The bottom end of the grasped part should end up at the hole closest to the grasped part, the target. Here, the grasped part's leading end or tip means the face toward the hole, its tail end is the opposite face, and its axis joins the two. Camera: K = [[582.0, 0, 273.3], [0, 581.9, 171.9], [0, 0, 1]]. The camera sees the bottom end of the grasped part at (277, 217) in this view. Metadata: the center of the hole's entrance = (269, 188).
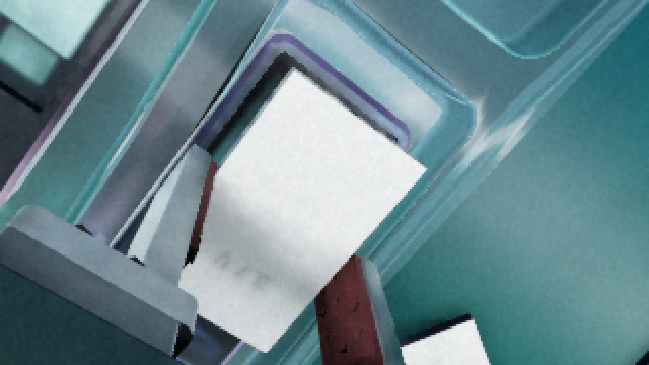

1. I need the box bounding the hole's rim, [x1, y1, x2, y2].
[140, 47, 401, 310]
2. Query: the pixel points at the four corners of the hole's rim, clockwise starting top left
(282, 47), (401, 140), (257, 310), (140, 235)
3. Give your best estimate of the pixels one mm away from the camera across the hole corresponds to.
3.2
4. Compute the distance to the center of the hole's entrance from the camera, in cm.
17.1 cm
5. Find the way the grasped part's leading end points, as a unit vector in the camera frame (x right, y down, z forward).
[-0.06, -0.36, 0.93]
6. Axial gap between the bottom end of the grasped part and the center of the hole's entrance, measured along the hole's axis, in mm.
21.6 mm
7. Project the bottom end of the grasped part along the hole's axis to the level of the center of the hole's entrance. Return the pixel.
(273, 188)
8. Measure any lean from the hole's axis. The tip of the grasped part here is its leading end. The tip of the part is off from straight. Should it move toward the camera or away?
away
